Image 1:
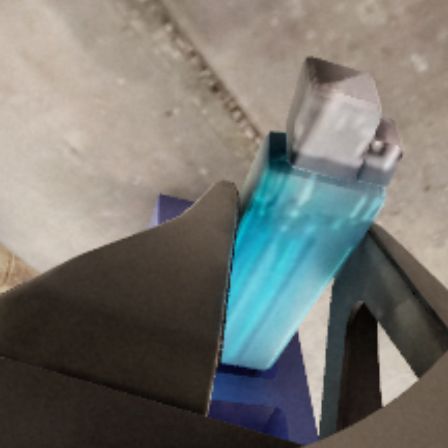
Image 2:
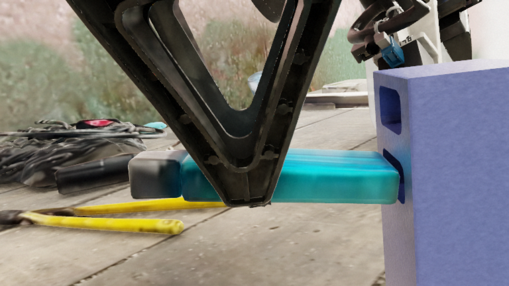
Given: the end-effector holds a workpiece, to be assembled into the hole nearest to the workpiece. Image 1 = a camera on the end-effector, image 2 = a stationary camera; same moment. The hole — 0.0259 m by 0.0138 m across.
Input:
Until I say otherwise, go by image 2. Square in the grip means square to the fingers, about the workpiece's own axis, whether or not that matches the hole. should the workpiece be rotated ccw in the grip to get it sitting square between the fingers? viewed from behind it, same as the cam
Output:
no
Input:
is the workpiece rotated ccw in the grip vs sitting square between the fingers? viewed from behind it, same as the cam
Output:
yes
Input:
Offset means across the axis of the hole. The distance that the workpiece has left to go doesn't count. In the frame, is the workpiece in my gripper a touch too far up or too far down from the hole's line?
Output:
down
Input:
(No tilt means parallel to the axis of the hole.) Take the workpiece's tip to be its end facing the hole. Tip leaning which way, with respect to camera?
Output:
Away from the camera.
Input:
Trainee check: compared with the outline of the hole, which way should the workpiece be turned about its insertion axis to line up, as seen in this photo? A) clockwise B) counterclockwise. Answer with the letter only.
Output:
B
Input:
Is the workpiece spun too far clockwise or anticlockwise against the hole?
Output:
clockwise
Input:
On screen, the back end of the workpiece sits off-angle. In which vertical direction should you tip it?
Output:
Down
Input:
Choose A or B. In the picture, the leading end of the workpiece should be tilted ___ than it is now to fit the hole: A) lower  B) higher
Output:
B
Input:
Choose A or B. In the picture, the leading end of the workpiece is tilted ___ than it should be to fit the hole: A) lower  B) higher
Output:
A
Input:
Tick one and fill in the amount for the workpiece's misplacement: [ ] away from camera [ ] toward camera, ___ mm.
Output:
Toward camera, 1.5 mm
